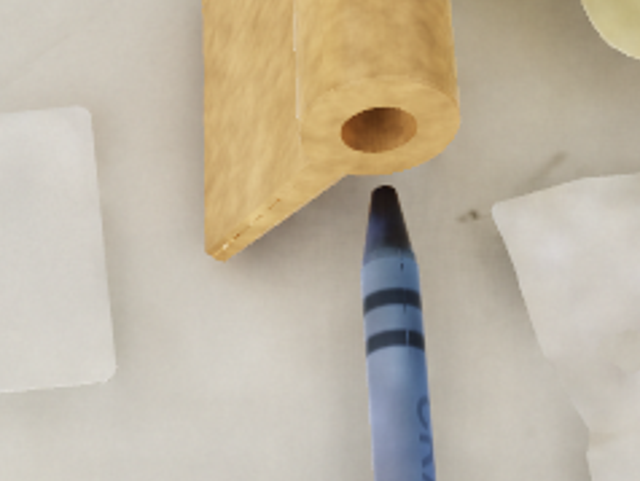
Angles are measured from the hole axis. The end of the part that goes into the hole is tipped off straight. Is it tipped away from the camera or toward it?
toward

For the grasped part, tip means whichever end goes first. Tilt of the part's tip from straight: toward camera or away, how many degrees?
Toward, 3°

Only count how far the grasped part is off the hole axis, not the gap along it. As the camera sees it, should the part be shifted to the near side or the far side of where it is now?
the near side
